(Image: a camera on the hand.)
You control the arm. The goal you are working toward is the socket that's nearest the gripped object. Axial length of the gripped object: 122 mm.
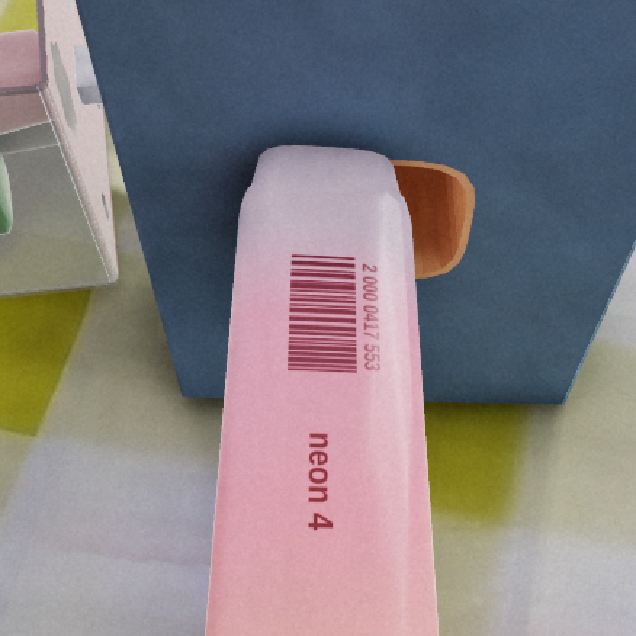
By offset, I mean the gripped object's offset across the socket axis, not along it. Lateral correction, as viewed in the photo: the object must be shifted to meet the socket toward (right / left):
Right
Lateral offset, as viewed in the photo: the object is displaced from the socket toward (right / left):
Left
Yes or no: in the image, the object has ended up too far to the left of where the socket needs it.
Yes
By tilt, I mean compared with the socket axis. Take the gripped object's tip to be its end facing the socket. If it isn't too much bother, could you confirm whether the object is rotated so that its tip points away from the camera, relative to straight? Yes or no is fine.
Yes
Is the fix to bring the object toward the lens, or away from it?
Away from the lens, 8 mm.
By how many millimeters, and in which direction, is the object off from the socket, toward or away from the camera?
8 mm toward the camera
